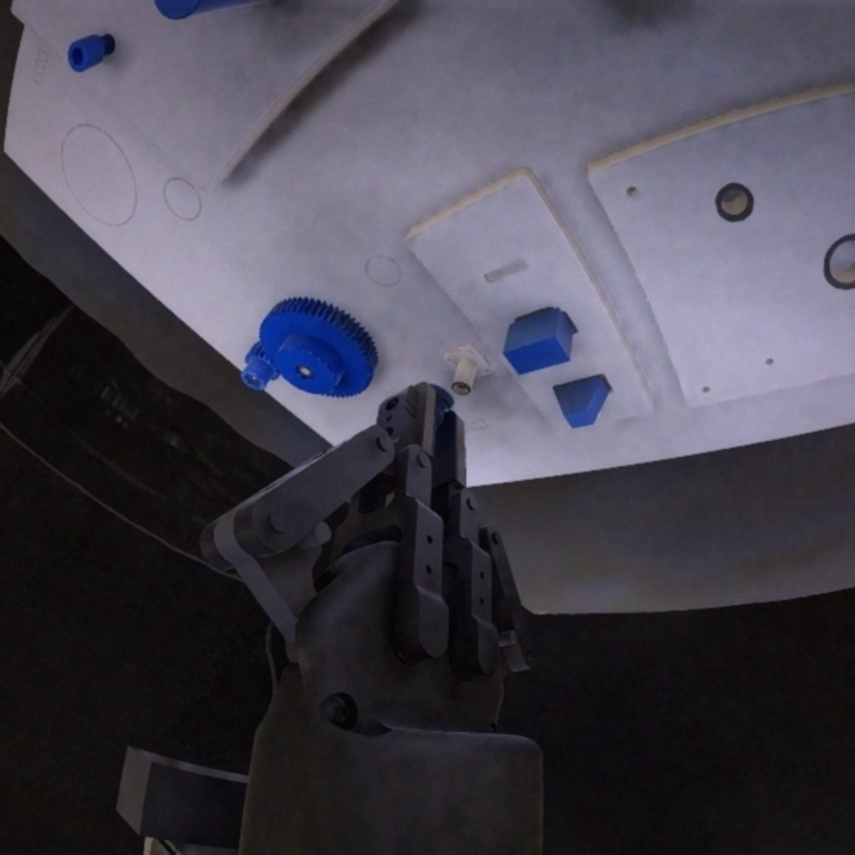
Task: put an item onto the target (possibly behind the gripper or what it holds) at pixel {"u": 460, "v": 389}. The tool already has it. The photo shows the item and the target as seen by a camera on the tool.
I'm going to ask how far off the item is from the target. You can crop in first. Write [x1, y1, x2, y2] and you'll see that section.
[360, 300, 500, 440]
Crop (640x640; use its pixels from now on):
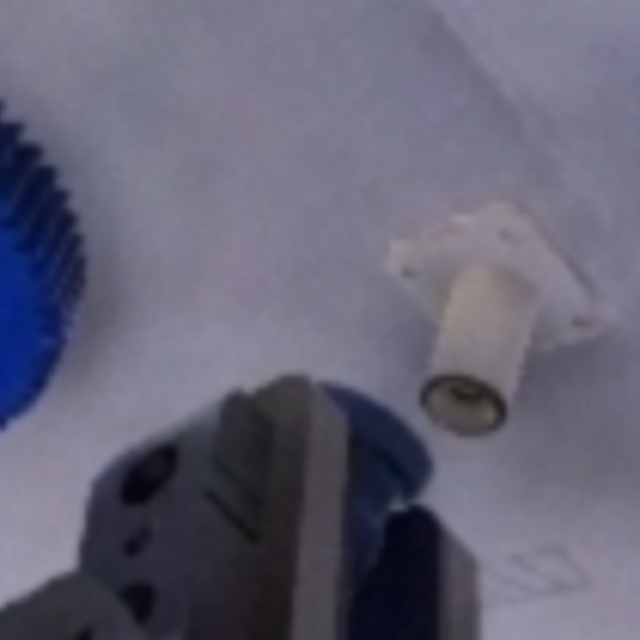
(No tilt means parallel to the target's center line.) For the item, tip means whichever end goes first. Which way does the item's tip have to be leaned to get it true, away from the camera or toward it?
Away
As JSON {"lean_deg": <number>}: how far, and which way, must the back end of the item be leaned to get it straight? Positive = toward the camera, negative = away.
{"lean_deg": 16}
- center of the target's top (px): (462, 408)
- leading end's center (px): (370, 428)
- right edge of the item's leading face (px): (438, 469)
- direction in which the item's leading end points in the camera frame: [0.52, -0.81, 0.27]
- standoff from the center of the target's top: 0.5 cm
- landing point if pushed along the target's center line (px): (384, 386)
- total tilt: 21°
